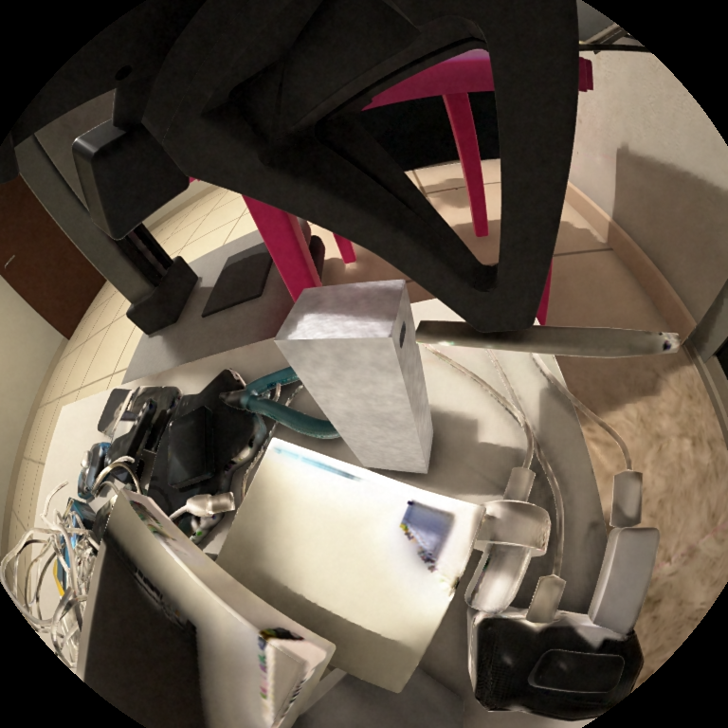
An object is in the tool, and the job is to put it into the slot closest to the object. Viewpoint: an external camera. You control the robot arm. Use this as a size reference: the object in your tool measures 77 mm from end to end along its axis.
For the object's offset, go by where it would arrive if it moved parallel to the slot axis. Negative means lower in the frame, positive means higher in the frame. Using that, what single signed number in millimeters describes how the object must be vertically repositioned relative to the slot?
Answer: -1 mm

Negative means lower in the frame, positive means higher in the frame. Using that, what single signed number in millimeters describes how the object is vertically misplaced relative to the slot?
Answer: +1 mm

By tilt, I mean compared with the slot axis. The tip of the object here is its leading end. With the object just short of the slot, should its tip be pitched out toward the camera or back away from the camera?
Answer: Out toward the camera

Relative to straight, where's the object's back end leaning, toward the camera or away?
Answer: It's leaning toward the camera.
